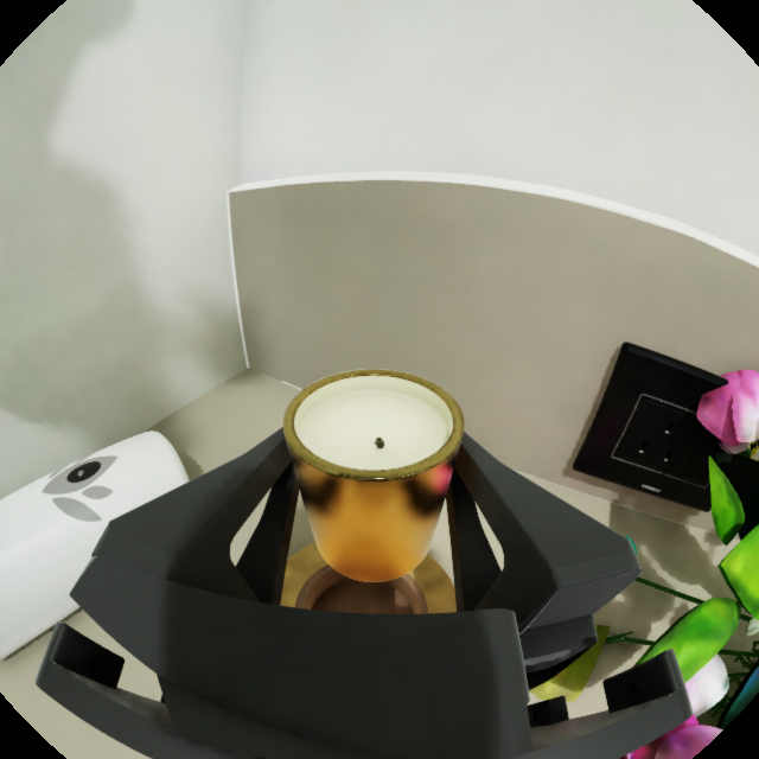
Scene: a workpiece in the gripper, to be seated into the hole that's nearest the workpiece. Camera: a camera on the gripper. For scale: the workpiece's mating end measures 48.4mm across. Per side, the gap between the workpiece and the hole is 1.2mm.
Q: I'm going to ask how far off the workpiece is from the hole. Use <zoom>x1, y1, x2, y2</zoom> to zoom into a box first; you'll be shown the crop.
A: <zoom>80, 300, 520, 740</zoom>
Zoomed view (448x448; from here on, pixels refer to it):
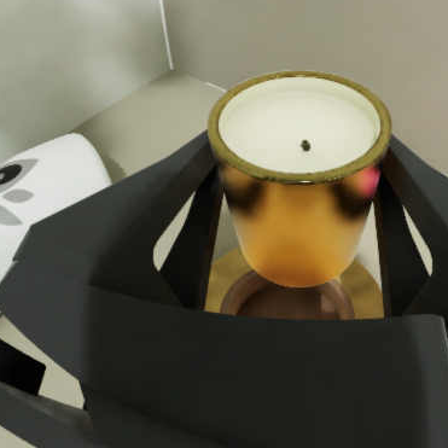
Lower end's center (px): (299, 238)
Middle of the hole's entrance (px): (286, 317)
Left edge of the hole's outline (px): (227, 315)
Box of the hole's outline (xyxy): [227, 268, 347, 372]
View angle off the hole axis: 19.3 degrees
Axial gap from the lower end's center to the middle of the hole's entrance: 27.4 mm
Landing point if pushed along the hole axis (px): (298, 268)
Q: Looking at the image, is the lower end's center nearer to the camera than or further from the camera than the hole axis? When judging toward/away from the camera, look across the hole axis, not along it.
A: Further
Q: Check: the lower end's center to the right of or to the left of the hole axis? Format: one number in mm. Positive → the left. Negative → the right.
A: -5.4
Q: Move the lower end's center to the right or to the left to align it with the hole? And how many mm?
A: 5.4 mm left
